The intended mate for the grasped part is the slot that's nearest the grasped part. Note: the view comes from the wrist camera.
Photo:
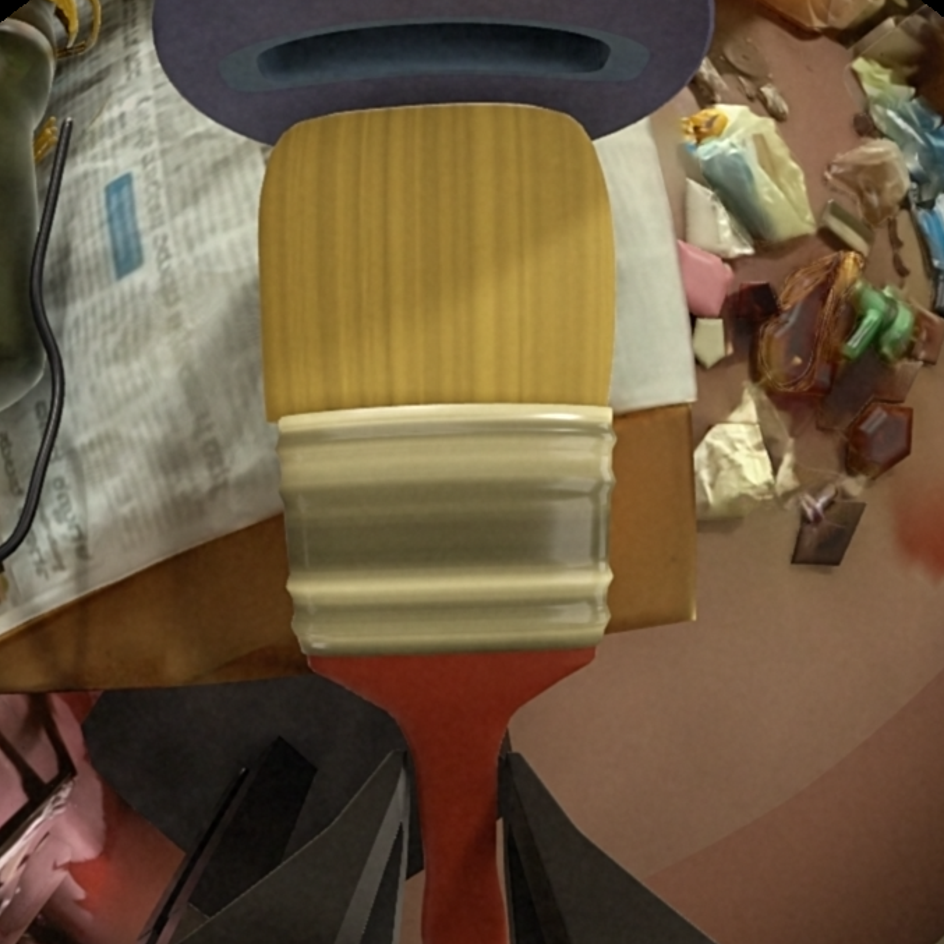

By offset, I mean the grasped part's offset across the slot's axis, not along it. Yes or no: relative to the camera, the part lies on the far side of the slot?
Yes

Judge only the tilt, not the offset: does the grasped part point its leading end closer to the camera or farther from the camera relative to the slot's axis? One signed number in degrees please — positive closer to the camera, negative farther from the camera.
1

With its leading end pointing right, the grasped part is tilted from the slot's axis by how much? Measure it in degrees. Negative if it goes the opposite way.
0
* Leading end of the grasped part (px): [432, 106]
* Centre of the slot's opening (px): [431, 47]
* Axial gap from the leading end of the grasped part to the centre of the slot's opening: 0.0083 m
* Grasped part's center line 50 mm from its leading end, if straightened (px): [431, 348]
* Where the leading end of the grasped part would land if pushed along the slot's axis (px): [432, 76]
